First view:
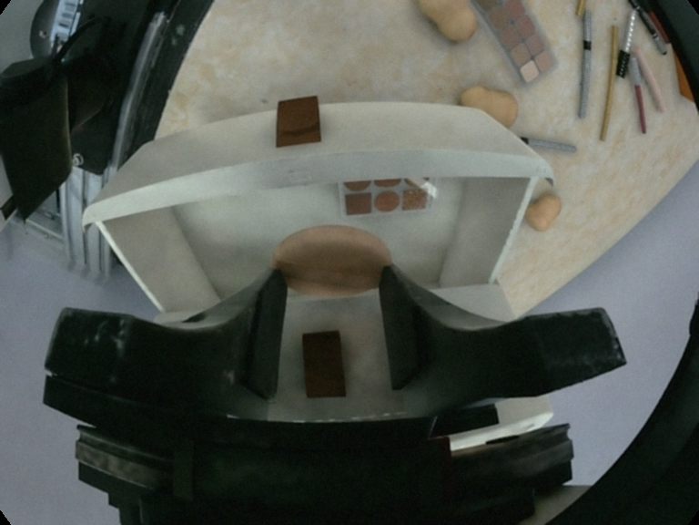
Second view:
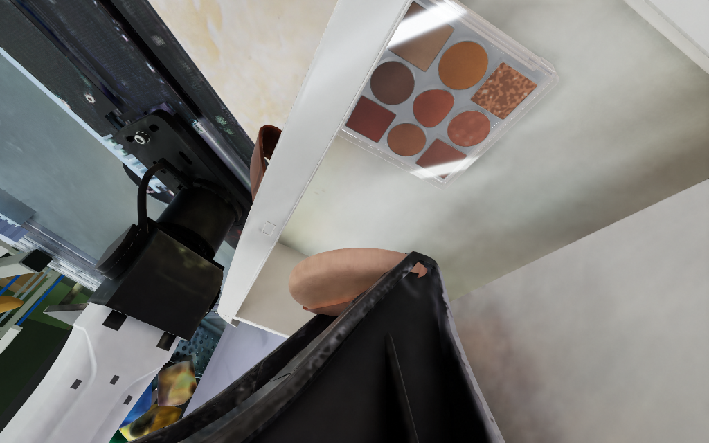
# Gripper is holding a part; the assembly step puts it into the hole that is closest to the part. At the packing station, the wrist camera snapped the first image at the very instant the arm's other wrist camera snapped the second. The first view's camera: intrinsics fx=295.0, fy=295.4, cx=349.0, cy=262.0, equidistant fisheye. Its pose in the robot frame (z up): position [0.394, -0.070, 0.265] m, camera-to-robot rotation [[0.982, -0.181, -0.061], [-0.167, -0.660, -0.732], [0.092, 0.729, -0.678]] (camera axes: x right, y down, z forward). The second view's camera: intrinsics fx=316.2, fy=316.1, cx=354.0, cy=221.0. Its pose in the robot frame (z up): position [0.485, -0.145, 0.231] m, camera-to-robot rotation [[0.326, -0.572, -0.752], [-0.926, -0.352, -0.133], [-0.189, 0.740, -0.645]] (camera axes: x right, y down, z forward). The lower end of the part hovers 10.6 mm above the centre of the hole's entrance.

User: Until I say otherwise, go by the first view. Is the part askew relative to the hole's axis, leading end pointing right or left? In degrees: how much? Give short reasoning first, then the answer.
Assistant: Leading end at (332, 258)
10 mm back along its center line: (332, 276)
If it were straight, that would be at (333, 274)
The difference has a component of 0.9 px left
At about 2.12 px/mm, that's 0.9 / 2.12 = 0.4 mm
Its back end leans asin(0.4 / 10) = 2° that way, so its leading end points right
So: 2° right
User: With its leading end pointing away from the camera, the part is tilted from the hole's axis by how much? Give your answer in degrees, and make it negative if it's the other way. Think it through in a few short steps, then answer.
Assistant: Leading end at (332, 258)
10 mm back along its center line: (332, 276)
If it were straight, that would be at (333, 274)
The difference has a component of 3.0 px away from the camera
At about 1.38 px/mm, that's 3.0 / 1.38 = 2.2 mm
Its back end leans asin(2.2 / 10) = 13° that way, so its leading end points towards the camera
So: -13
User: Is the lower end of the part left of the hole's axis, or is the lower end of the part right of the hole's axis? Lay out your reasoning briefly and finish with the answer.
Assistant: Leading end at (332, 258), hole at (313, 253)
Gap along the axis ≈ 10.6 mm
Pushed straight in, it lands at (331, 243)
Its miss has a component of 18.6 px right
Scale that way ≈ 1.91 px/mm
Offset = 18.6 / 1.91 = 9.7 mm
So: Right
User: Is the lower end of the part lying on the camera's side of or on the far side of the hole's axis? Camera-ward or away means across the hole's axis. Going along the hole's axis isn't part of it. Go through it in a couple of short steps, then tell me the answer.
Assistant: The first view: leading end at (332, 258), hole at (313, 253)
The second view: leading end at (363, 278), hole at (368, 272)
Let g be the gap along the axis, d the offset away from the first view's camera, and s the offset to the right in the first view
s ≈ 9.8 mm
In the first view it looks 2.5 mm out along the axis: 0.71 g + 0.7 d - 0.03 s = 2.5
In the second view it looks -1.5 mm across the axis (right is positive): 0.89 d + 0.46 s = -1.5
Solving: g = 10.6 mm, d = -6.8 mm
So: Camera's side
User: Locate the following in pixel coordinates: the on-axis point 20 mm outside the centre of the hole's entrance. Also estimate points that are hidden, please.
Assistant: (313, 283)
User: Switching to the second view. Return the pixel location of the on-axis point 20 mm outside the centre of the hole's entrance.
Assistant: (360, 312)
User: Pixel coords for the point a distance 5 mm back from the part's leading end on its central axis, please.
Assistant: (363, 289)
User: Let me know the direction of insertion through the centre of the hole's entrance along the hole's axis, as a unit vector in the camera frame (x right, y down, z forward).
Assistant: [0.19, -0.74, 0.65]
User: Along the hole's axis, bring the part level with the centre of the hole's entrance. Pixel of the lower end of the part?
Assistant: (367, 256)
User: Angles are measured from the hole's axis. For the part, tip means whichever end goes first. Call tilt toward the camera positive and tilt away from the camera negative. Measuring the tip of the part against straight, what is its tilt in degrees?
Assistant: +8°
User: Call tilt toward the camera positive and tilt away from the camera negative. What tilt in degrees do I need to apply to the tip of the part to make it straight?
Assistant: -8°
